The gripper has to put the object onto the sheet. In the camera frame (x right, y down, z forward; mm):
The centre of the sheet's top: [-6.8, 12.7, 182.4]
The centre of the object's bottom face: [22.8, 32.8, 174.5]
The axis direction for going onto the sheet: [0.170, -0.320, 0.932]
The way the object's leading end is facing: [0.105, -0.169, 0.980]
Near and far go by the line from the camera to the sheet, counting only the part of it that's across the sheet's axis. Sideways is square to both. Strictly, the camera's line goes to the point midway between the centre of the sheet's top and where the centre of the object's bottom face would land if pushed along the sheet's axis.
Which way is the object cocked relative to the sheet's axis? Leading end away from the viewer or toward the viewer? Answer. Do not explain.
Away
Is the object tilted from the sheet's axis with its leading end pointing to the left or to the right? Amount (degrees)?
1° left
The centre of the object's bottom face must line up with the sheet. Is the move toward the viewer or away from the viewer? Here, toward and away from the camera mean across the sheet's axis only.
Toward
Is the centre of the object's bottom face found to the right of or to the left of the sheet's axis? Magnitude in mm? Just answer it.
35 mm right
